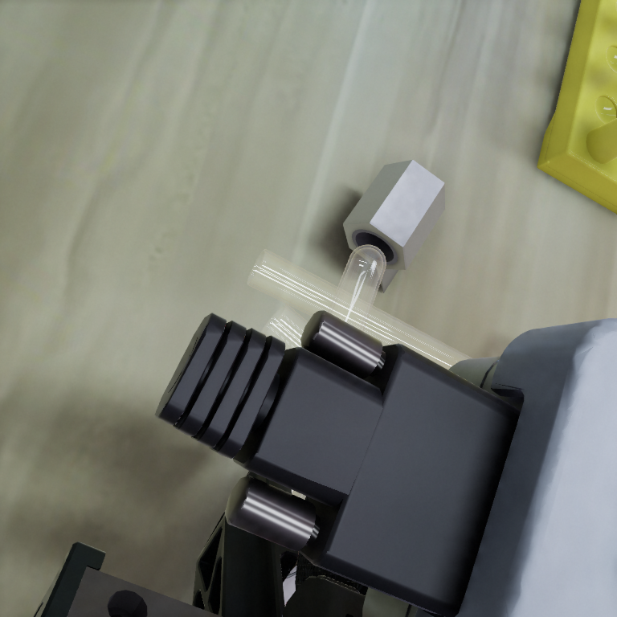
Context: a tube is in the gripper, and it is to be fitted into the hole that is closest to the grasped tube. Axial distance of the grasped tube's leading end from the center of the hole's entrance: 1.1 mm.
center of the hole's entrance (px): [374, 247]
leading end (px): [372, 248]
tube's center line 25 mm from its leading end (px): [351, 306]
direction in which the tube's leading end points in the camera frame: [0.35, -0.86, 0.38]
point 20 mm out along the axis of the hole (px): [346, 289]
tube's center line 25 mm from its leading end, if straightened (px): [337, 301]
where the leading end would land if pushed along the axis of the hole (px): [374, 245]
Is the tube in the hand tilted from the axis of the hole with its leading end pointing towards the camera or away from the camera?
away
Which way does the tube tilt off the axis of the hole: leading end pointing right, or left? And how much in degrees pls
left, 12°
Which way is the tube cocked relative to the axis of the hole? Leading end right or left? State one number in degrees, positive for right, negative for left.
-12
